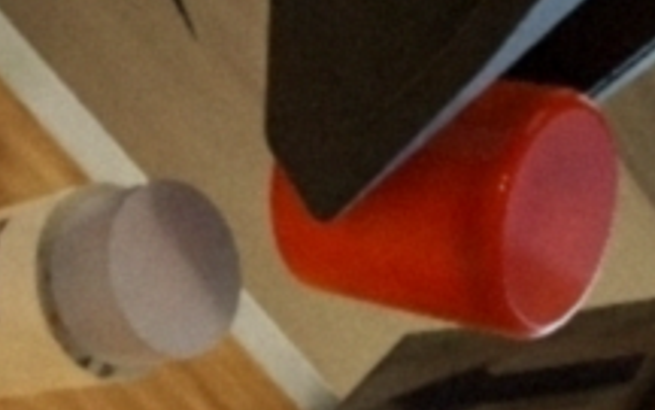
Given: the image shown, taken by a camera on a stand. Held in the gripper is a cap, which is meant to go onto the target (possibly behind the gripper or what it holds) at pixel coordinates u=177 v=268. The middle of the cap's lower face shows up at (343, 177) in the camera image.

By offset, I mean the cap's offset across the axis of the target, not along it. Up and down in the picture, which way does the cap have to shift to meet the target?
Down
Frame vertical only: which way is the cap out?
Toward the top
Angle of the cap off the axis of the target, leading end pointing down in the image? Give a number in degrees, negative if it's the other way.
-20
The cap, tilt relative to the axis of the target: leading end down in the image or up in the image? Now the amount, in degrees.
20 degrees up
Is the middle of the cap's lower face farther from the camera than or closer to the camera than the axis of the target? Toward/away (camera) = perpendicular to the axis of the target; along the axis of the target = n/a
Farther
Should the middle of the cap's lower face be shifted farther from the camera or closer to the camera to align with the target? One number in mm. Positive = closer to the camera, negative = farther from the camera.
+11.3
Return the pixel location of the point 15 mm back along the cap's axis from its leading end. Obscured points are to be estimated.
(453, 198)
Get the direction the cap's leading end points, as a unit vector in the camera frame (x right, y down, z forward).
[-0.69, -0.19, 0.70]
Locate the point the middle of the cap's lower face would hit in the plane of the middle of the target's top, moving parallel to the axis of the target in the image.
(229, 206)
